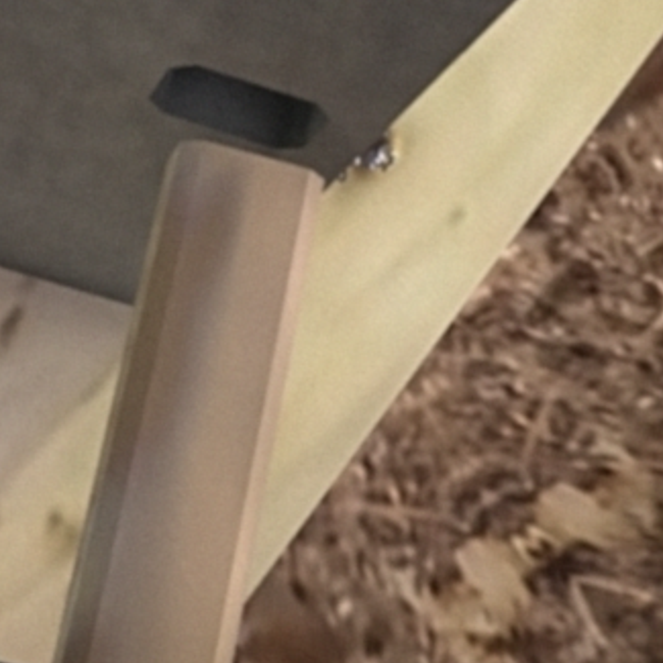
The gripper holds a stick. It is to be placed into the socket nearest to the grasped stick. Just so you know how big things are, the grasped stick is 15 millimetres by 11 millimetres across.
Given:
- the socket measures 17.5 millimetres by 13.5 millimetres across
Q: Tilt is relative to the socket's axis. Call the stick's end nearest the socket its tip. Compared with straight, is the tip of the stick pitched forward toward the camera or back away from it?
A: The tip is pitched forward toward the camera.
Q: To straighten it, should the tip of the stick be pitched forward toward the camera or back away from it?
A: The tip should be pitched back away from the camera.
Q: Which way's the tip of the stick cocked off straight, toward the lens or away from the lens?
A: Toward
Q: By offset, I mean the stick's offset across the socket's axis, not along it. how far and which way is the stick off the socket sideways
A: 2.1 mm right
